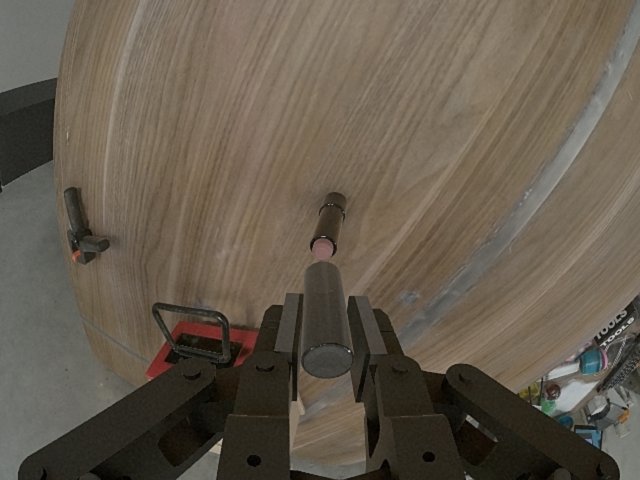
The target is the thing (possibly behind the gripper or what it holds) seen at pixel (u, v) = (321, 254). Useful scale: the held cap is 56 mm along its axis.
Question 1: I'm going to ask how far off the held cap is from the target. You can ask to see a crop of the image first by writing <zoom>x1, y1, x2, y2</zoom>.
<zoom>260, 220, 390, 350</zoom>
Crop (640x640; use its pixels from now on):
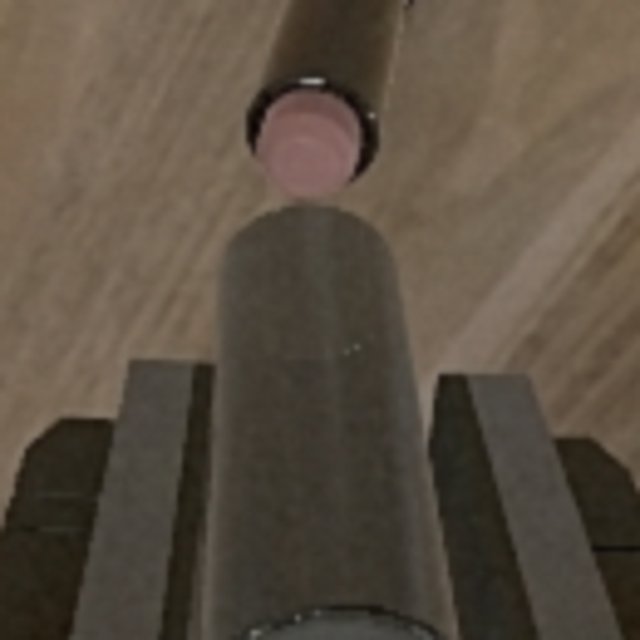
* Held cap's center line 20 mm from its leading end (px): (314, 399)
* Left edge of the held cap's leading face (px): (216, 269)

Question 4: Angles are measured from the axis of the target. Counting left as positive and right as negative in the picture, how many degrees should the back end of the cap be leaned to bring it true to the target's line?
8°
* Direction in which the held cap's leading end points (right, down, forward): [-0.03, -0.39, 0.92]
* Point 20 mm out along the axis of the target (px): (272, 281)

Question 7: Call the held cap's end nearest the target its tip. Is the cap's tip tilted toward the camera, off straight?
No.

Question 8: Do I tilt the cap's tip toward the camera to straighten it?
Yes.
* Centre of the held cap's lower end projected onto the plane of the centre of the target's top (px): (333, 174)
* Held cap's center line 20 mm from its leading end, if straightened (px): (273, 424)
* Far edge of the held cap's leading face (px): (289, 360)
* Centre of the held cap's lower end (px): (306, 285)
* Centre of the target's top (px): (302, 168)
